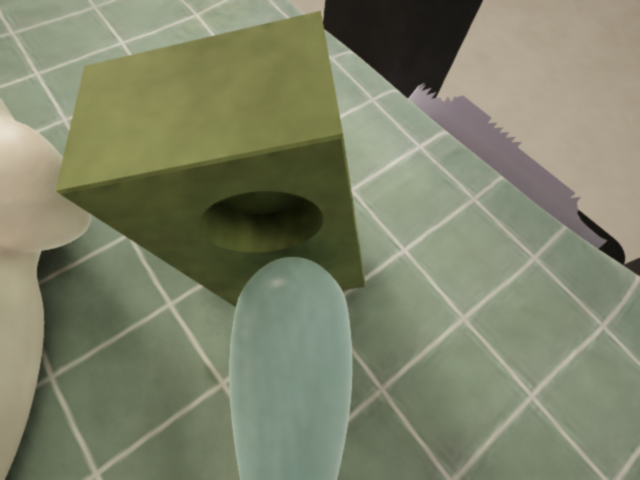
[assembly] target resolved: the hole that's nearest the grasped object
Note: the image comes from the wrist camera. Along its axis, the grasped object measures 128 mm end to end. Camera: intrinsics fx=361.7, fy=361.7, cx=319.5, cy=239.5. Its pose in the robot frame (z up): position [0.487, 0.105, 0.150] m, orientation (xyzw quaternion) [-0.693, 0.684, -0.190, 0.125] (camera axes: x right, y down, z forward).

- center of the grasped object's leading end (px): (293,259)
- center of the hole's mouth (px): (261,226)
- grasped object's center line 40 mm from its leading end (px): (288,415)
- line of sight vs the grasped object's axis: 73.3°
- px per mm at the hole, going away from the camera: 1.9
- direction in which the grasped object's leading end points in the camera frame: [0.00, -0.94, 0.34]
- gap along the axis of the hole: 3.1 mm
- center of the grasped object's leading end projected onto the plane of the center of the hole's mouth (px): (292,249)
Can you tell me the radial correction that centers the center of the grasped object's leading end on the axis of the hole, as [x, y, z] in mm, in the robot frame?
[-0.8, 7.9, 14.9]
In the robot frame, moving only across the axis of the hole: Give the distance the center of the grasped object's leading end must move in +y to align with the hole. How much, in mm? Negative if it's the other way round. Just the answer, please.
+7.9
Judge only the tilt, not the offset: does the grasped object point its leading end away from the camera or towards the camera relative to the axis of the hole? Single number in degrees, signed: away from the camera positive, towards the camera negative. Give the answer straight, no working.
-5.9
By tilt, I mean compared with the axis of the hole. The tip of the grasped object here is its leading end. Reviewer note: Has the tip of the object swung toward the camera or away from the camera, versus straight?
The tip has swung 5.9° toward the camera.
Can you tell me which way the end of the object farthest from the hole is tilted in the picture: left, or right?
Left
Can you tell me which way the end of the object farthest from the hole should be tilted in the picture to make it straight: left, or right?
Right
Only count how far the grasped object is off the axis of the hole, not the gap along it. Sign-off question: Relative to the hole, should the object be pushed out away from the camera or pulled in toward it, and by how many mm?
In toward the camera, 15.1 mm
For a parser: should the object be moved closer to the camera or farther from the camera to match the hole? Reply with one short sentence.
It should be moved closer to the camera.
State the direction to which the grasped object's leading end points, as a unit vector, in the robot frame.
[0.99, 0.00, 0.10]
